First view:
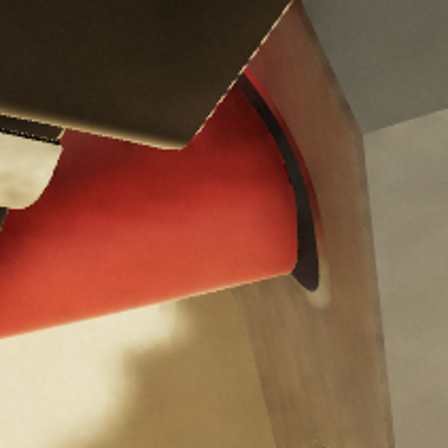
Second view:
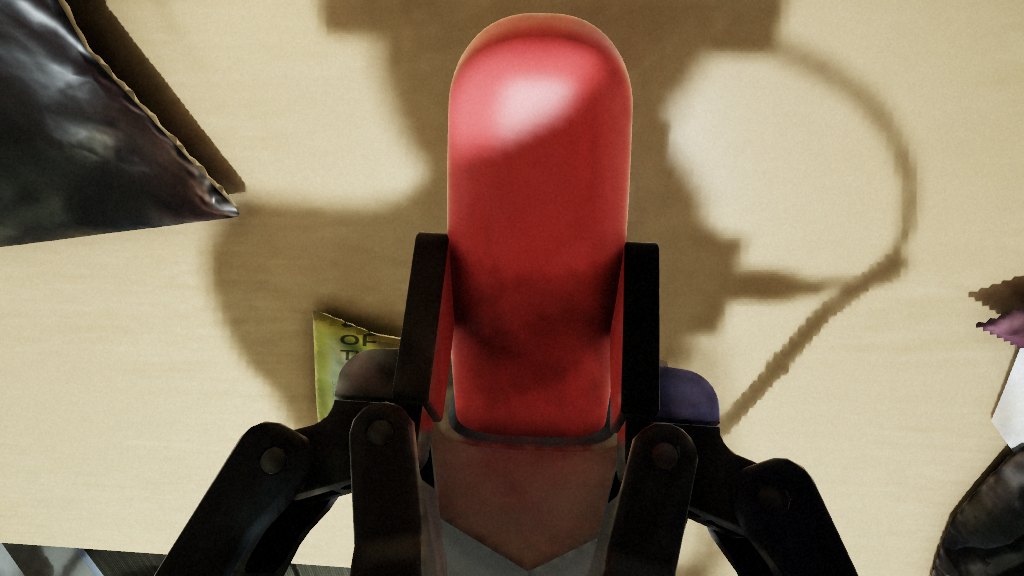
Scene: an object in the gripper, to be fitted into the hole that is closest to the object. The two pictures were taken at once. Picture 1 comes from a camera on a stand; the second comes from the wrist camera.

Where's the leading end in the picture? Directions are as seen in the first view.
(237, 147)

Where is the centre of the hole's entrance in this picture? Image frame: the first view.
(245, 145)

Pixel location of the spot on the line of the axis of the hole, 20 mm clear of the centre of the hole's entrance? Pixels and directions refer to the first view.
(93, 191)

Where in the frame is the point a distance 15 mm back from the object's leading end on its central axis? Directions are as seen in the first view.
(123, 172)

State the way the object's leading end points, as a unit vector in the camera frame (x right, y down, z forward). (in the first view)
[0.90, -0.27, 0.33]

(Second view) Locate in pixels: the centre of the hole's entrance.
(532, 410)

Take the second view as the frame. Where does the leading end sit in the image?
(531, 408)

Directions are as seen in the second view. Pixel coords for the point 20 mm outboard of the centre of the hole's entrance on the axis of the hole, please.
(534, 357)

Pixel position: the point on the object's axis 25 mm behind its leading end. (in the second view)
(532, 347)

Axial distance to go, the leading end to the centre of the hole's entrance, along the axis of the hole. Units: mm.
1.1 mm

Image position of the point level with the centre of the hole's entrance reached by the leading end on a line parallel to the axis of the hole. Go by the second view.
(530, 411)

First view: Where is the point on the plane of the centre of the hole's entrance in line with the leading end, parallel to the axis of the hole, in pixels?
(246, 145)

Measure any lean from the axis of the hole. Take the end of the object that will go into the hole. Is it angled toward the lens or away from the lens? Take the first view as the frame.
Away from the lens

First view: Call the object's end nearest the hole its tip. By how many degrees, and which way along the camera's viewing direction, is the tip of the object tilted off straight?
4° away from the camera

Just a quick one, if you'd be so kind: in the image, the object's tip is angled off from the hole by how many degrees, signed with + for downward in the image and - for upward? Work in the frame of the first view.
+4°

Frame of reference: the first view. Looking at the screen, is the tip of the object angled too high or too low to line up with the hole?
Too low

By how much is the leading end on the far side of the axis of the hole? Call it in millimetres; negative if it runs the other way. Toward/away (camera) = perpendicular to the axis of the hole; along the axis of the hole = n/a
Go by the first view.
-0.6

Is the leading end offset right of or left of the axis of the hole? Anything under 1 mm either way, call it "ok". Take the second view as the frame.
ok

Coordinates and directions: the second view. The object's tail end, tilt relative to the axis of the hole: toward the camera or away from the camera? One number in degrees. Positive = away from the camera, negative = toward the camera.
-6

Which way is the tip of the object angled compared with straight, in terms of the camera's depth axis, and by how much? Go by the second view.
Away from the camera, 6°
